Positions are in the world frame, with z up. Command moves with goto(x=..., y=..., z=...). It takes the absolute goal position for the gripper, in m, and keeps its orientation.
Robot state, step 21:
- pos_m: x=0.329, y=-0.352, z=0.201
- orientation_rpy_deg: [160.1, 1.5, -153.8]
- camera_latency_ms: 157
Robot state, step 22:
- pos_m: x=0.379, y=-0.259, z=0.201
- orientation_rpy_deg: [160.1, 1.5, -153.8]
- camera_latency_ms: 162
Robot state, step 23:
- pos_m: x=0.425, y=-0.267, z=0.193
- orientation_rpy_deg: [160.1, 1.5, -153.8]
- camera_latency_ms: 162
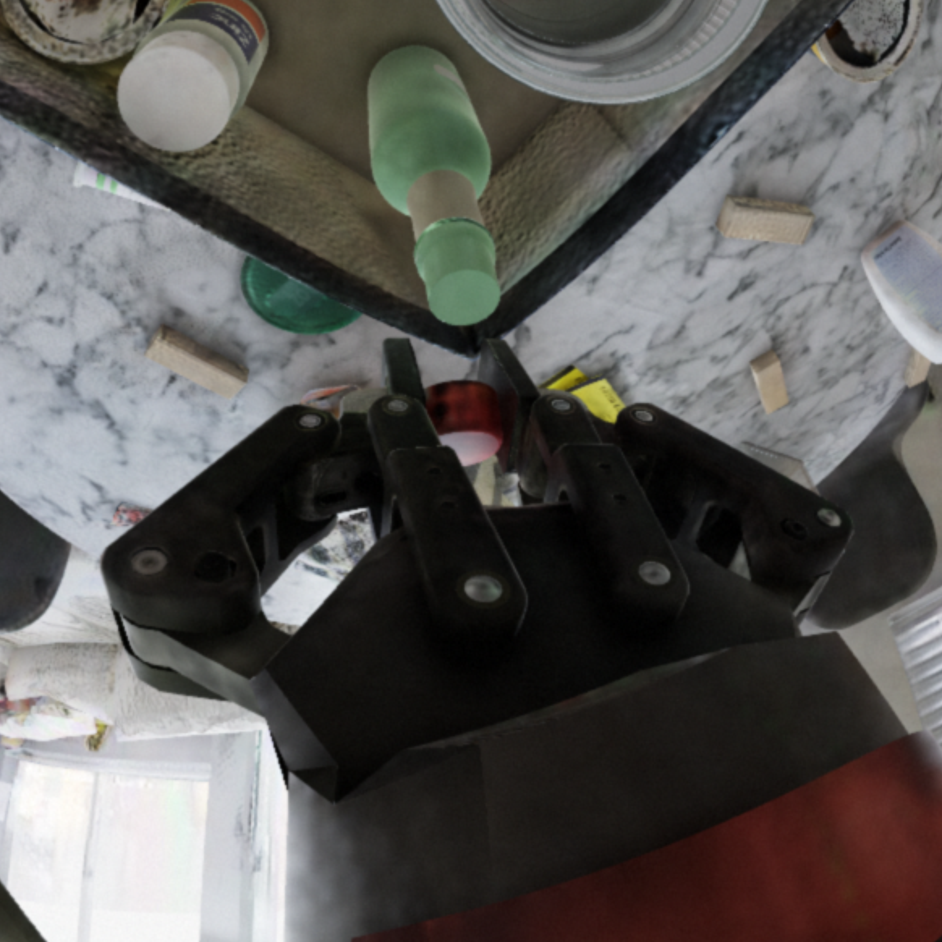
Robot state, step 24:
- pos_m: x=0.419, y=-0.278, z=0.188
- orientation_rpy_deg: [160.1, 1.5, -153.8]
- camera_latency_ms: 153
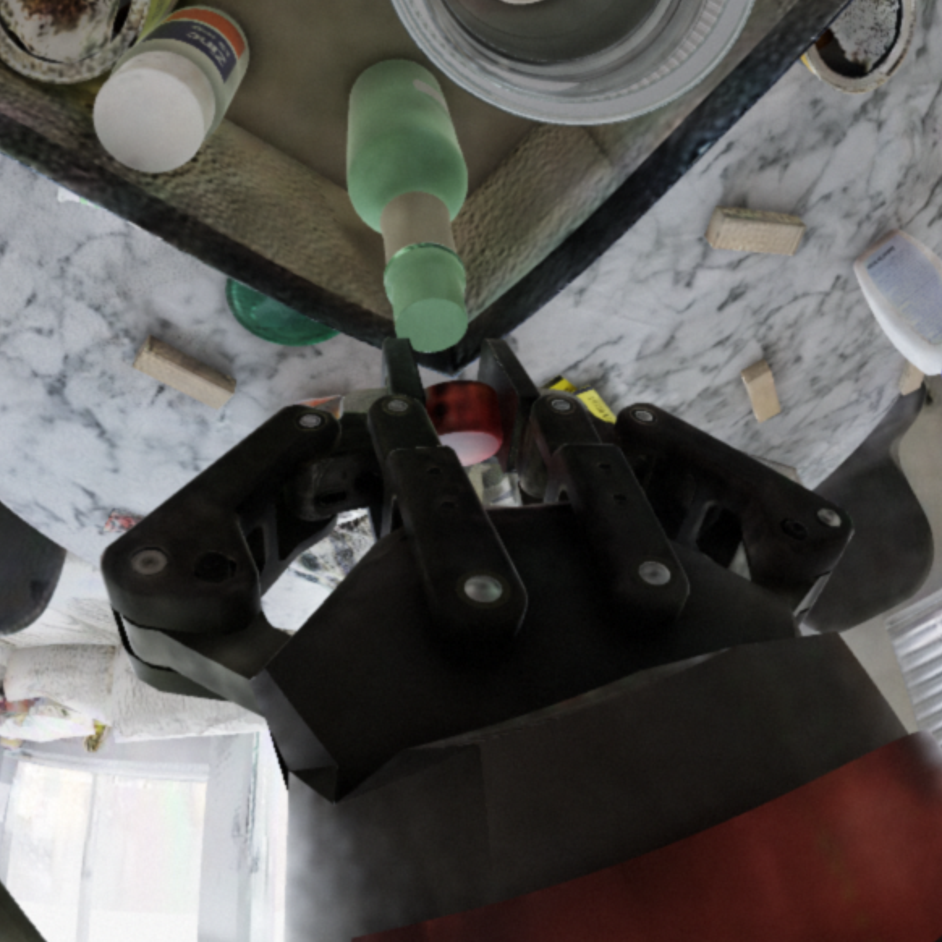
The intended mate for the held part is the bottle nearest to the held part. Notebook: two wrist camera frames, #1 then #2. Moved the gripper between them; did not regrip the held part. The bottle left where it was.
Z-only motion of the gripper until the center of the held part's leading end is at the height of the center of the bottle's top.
goto(x=0.419, y=-0.278, z=0.158)

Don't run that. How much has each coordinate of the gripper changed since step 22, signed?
x=0.040, y=-0.019, z=-0.013

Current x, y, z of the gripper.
x=0.419, y=-0.278, z=0.188

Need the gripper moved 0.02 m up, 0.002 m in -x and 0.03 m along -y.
goto(x=0.417, y=-0.308, z=0.208)
